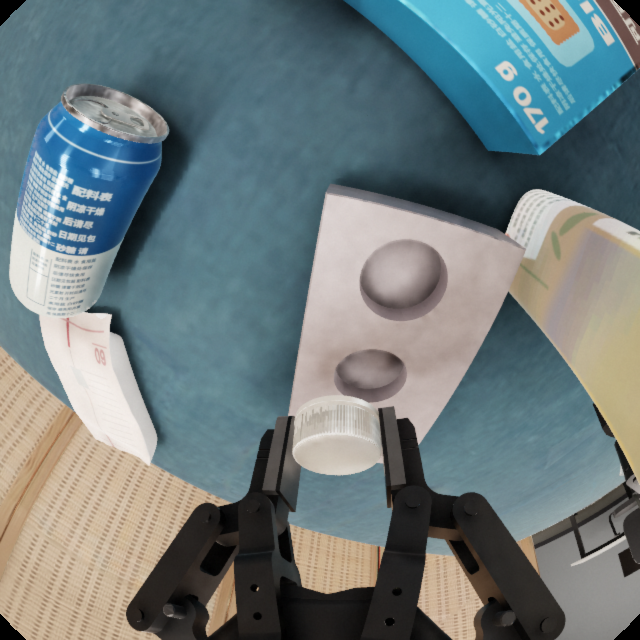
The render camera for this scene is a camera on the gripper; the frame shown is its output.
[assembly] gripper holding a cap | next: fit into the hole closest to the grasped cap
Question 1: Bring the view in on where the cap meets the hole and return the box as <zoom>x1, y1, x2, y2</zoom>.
<zoom>220, 320, 430, 530</zoom>
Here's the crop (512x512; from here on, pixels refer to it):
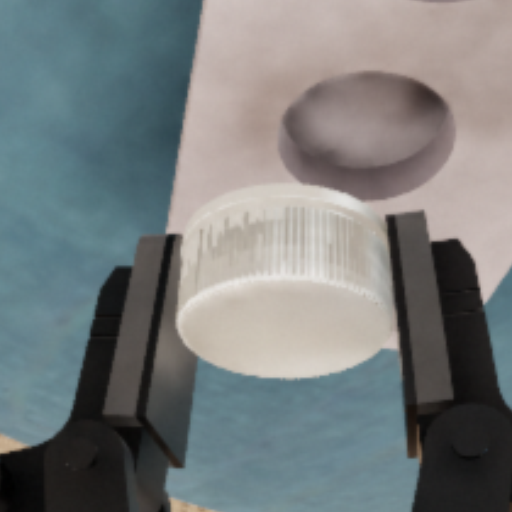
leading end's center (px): (286, 248)
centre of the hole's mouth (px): (366, 141)
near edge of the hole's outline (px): (369, 70)
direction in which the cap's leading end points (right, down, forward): [0.06, -0.58, 0.81]
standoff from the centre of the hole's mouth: 0.0304 m
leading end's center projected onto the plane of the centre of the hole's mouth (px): (292, 133)
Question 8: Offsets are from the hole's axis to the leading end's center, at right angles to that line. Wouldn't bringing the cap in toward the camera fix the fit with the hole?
No
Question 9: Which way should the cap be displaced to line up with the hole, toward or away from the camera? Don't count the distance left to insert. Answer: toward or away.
away
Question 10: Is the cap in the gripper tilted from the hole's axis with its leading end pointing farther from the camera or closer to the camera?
closer
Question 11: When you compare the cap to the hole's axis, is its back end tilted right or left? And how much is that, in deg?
right, 2°
